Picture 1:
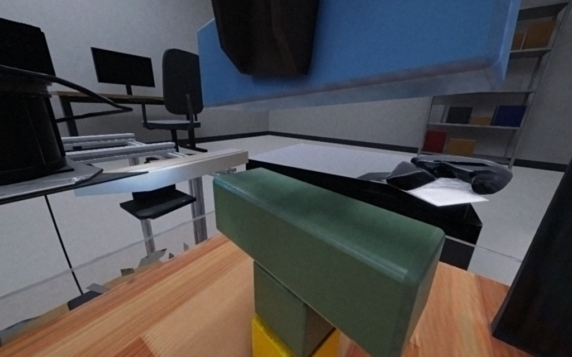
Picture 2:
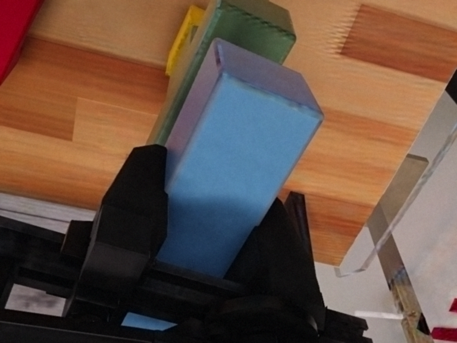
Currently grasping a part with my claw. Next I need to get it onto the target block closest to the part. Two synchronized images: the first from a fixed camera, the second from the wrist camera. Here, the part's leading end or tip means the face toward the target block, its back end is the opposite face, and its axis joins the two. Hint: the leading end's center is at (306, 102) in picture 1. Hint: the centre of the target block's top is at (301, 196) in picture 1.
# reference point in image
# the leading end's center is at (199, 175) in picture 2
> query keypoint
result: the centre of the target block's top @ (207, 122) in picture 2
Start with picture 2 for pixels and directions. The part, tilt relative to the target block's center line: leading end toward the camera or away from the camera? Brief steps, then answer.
If it were straight, the part would be seen about 36° from end-on
It's seen about 33° from end-on
Its back end leans 36 - 33 = 3° toward the camera, so its leading end points away from the camera
Final answer: away
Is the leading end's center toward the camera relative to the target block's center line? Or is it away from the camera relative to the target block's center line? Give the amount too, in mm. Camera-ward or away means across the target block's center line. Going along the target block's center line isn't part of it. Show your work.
Picture 2: leading end at (199, 175), target block at (207, 122)
Picture 1: leading end at (306, 102), target block at (301, 196)
Let g be the gap along the axis, d the offset away from picture 2's camera, and s the offset to the right in picture 2
s ≈ -2.0 mm
In picture 2 it looks 17.3 mm out along the axis: 0.51 g + 0.86 d + 0.01 s = 17.3
In picture 1 it looks 30.0 mm out along the axis: 0.92 g - 0.12 d + 0.36 s = 30.0
Solving: g = 33.4 mm, d = 0.3 mm
Final answer: away, 0.3 mm
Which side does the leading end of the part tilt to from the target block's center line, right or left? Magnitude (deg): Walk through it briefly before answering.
Leading end at (199, 175)
20 mm back along its center line: (201, 212)
If it were straight, that would be at (197, 215)
The difference has a component of 4.2 px right
At about 3.4 px/mm, that's 4.2 / 3.4 = 1.2 mm
Its back end leans asin(1.2 / 20) = 3° that way, so its leading end points left
Final answer: left, 3 deg
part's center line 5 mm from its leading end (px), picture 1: (307, 85)
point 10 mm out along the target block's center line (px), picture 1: (303, 170)
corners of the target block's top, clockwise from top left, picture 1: (210, 176), (261, 166), (448, 227), (416, 281)
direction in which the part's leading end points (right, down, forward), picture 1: [0.00, 0.97, 0.23]
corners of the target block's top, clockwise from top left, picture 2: (219, 1), (299, 38), (198, 213), (131, 190)
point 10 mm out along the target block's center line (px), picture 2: (206, 136)
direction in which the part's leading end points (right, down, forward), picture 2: [-0.08, -0.53, 0.84]
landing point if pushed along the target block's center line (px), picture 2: (201, 123)
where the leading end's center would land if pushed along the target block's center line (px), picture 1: (301, 198)
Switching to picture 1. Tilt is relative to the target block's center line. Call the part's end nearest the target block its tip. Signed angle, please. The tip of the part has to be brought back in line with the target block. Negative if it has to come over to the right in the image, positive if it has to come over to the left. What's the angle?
3°
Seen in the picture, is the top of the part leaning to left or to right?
left
